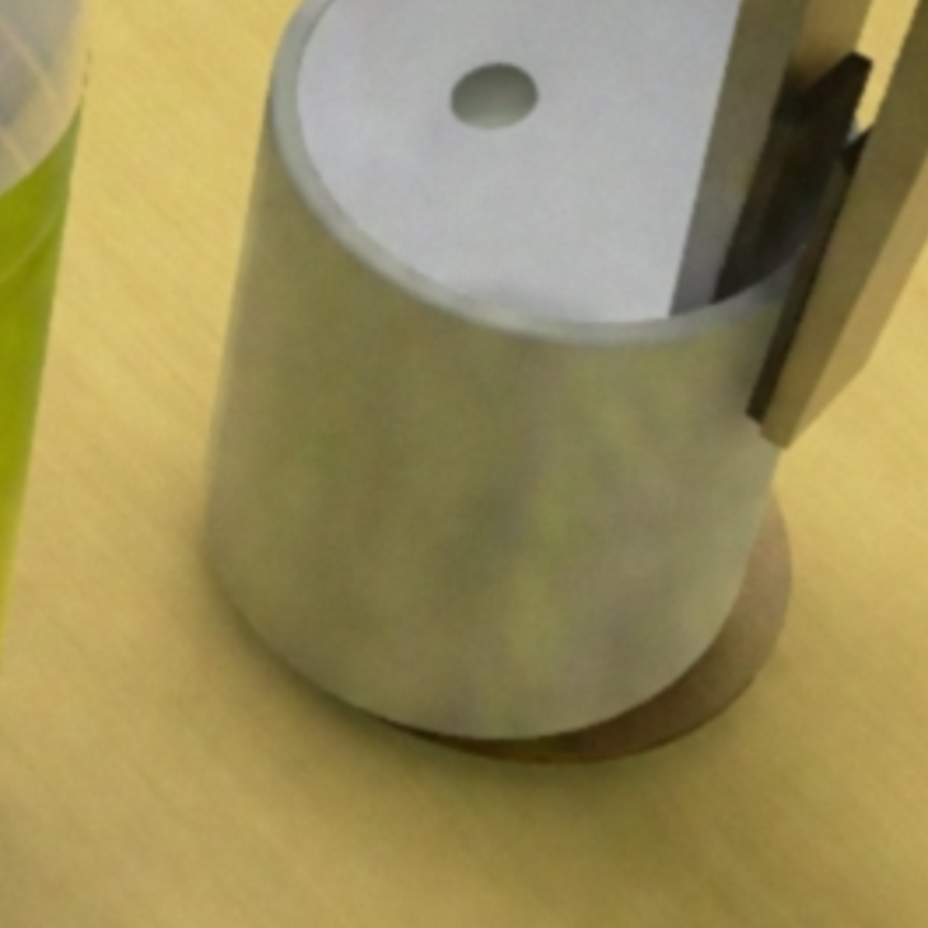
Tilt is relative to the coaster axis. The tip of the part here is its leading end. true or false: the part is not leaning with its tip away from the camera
false

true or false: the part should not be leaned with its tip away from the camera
true

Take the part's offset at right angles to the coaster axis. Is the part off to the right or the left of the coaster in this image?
The left

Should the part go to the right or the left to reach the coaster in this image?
The right

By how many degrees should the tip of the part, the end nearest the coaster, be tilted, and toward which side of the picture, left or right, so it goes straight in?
5° to the left

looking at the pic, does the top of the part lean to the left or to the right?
left

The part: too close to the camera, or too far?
Too close

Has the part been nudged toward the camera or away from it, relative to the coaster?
Toward it

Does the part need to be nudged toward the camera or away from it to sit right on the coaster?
Away from it
